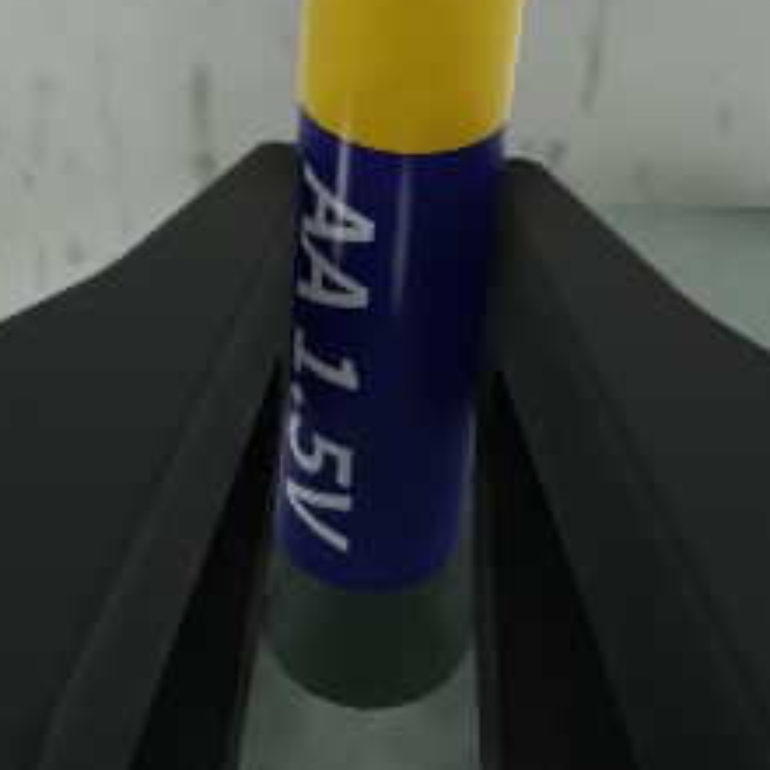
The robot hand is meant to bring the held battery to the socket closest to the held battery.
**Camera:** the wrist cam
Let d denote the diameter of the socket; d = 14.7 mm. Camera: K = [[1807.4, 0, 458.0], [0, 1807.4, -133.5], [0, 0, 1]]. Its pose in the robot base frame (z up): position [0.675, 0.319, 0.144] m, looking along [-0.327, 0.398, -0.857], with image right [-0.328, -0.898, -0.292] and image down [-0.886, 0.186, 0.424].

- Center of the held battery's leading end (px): (368, 522)
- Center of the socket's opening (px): (368, 617)
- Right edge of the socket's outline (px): (472, 626)
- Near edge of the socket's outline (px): (359, 709)
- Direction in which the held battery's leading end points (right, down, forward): [-0.09, 0.91, 0.40]
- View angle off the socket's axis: 40°
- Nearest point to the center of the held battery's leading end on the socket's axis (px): (372, 577)
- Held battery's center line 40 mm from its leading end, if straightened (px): (411, 59)

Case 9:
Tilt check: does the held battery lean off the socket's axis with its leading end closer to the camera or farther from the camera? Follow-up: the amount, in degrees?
Closer, 4°

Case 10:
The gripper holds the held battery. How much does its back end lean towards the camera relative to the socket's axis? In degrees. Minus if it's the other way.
-4

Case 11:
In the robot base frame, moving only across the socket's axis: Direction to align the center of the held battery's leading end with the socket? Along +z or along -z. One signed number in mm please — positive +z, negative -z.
4

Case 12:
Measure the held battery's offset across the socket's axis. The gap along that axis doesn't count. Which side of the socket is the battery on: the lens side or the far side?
the far side

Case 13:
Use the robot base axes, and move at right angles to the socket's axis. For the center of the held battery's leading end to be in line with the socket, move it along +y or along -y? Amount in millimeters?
-y, 2 mm

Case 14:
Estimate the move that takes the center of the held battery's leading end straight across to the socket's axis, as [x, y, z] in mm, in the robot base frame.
[-0.8, -1.7, 4.5]

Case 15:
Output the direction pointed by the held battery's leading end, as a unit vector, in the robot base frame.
[-0.91, 0.41, 0.07]

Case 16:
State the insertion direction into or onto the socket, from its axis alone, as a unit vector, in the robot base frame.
[-0.90, 0.43, 0.00]
